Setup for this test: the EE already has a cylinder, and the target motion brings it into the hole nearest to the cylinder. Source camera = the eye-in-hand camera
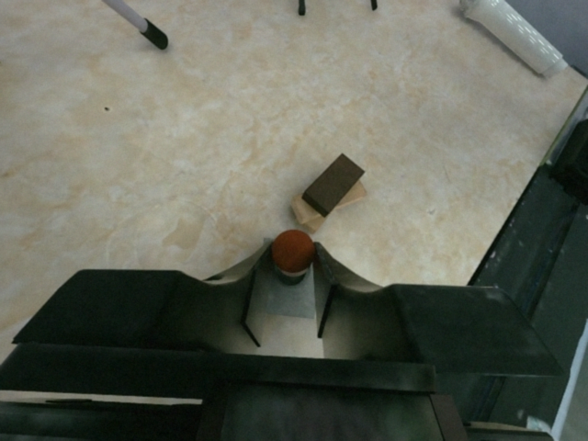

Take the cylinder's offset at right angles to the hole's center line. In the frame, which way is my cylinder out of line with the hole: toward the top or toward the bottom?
top

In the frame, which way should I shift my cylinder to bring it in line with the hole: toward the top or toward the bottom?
bottom

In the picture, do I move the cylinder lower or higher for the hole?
Move it lower in the picture.

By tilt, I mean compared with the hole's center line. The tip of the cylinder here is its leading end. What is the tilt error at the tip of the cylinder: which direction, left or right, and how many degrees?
Right, 9°

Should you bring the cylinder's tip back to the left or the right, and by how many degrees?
The left, 9°

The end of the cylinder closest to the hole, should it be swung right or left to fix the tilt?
It should be swung left.

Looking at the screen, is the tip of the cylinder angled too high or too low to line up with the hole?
Too low

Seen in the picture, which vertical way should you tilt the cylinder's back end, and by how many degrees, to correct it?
Down, 4°
